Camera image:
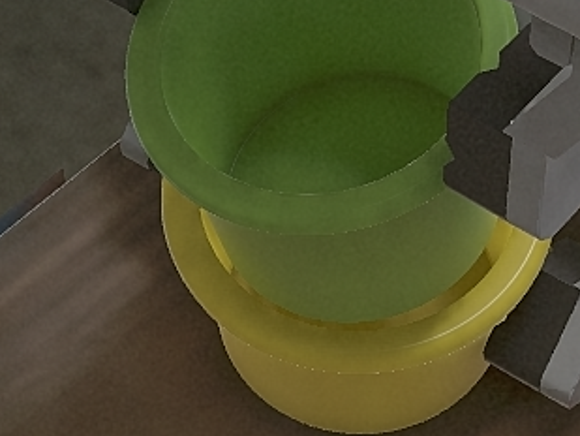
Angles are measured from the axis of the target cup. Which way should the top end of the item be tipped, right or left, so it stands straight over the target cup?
It should be tipped right.
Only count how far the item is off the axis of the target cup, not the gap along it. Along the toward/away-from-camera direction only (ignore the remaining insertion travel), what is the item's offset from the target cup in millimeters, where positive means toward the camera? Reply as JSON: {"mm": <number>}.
{"mm": 4.0}
